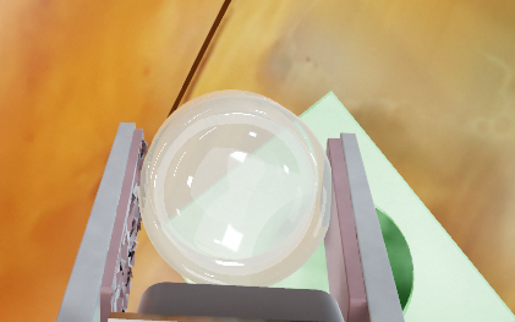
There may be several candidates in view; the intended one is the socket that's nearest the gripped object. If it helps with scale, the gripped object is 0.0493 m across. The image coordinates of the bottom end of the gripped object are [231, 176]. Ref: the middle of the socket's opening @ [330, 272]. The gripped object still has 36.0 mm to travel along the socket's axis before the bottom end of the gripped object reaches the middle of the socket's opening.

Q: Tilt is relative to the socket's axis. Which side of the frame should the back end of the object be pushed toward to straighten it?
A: Left
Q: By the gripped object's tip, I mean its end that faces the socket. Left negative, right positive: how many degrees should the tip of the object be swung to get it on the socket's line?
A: 11°
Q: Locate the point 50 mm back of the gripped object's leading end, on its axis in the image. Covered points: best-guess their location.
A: [234, 188]
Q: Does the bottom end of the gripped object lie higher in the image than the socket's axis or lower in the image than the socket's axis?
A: higher
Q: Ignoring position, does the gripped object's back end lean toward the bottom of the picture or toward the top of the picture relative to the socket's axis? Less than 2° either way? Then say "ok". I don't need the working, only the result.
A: down
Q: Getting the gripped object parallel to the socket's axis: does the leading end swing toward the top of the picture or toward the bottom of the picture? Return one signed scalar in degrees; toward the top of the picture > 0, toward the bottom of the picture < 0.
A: -8
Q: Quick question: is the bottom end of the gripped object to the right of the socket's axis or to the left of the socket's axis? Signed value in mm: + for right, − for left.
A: -24.6
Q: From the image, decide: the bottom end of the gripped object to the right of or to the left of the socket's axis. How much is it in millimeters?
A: left, 24.6 mm
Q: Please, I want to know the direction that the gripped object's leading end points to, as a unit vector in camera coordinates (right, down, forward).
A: [-0.01, 0.06, 1.00]
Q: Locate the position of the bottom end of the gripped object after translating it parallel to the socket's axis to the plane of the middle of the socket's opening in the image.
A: [252, 185]
